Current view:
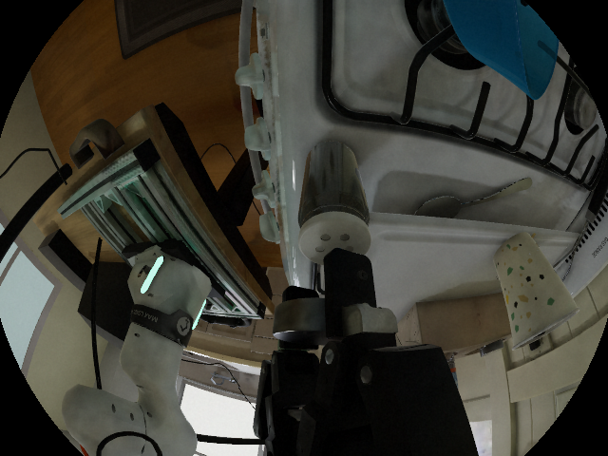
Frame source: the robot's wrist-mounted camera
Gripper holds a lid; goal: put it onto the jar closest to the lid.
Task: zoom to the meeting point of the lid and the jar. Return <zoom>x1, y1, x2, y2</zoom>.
<zoom>220, 130, 450, 360</zoom>
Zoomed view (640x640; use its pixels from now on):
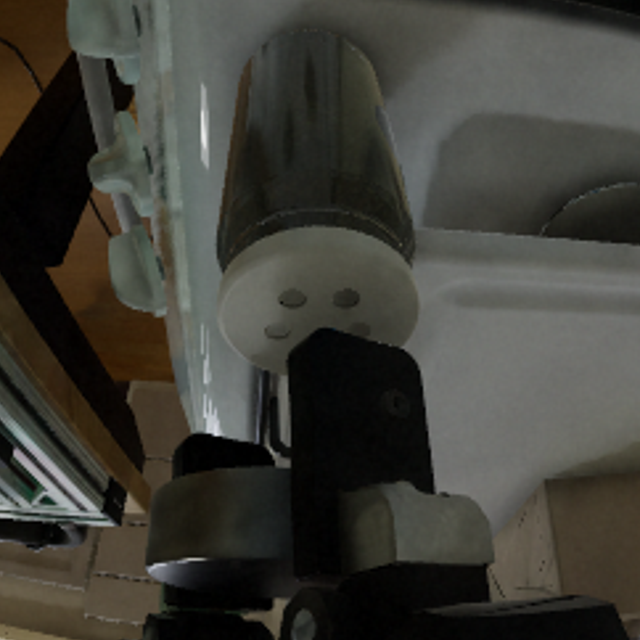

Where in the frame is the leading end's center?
(276, 506)

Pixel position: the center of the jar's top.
(318, 323)

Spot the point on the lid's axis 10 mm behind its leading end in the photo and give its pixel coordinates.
(274, 561)

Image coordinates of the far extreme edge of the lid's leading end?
(278, 535)

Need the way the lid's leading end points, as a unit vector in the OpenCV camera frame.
[0.06, -0.78, 0.62]

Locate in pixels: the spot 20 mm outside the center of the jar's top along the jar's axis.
(319, 413)

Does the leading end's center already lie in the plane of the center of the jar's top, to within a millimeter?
No

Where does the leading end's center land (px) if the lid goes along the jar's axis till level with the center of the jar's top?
(282, 362)

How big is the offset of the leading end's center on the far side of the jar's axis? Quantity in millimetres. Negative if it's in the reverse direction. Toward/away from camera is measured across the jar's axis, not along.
12.5

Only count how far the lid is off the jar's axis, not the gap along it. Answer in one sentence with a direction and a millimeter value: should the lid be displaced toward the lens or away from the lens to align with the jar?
It should be displaced 12.5 mm toward the lens.

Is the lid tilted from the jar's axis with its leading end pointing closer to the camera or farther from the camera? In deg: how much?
Closer, 7°

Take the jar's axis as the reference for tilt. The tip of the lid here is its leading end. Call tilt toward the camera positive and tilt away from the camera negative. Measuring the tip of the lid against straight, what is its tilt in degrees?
+7°

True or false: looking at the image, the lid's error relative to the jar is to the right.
False
